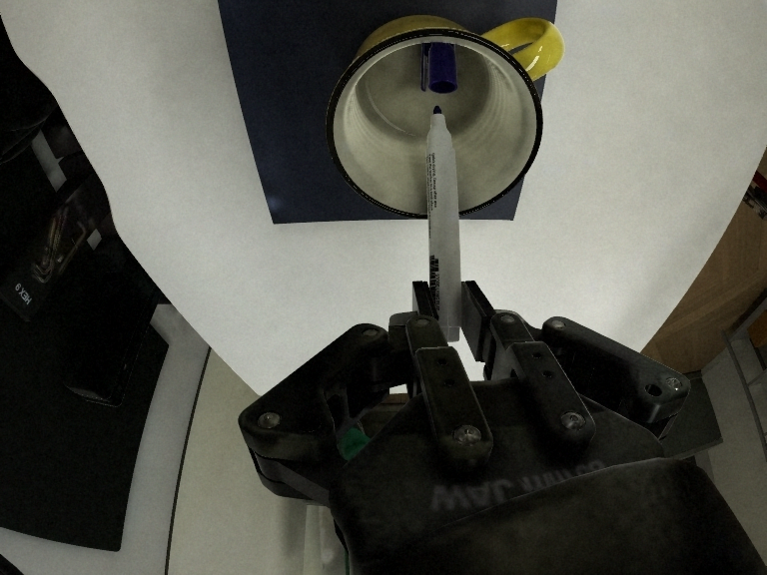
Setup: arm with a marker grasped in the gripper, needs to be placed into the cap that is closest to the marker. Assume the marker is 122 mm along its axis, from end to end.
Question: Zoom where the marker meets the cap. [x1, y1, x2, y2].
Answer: [390, 60, 490, 160]
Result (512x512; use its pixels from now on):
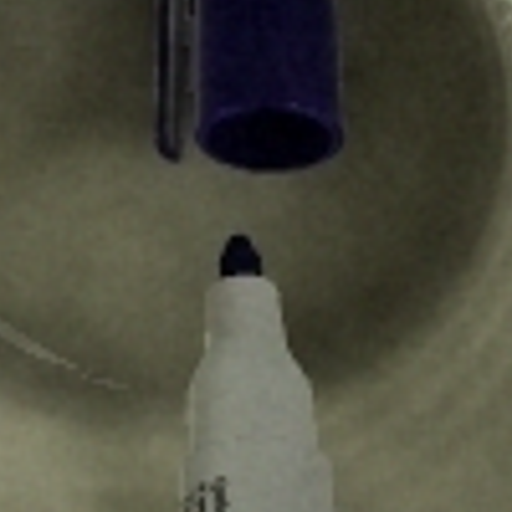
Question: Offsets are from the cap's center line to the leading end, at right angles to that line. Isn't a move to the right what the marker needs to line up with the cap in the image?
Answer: Yes
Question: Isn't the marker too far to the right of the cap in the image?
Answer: No
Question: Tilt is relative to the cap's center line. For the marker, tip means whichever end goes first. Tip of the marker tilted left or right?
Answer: Left
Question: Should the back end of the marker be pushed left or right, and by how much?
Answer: Left, 3°
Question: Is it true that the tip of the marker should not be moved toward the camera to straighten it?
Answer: No
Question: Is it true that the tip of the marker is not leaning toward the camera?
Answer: Yes
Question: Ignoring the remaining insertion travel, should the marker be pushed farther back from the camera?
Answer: No.
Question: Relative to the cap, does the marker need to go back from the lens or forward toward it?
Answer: Forward toward the lens, 3 mm.
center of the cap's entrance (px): [269, 139]
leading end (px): [238, 235]
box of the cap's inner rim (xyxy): [206, 108, 332, 169]
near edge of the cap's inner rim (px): [269, 108]
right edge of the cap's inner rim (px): [333, 141]
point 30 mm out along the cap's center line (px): [273, 395]
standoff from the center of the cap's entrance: 0.010 m
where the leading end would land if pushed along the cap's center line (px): [237, 154]
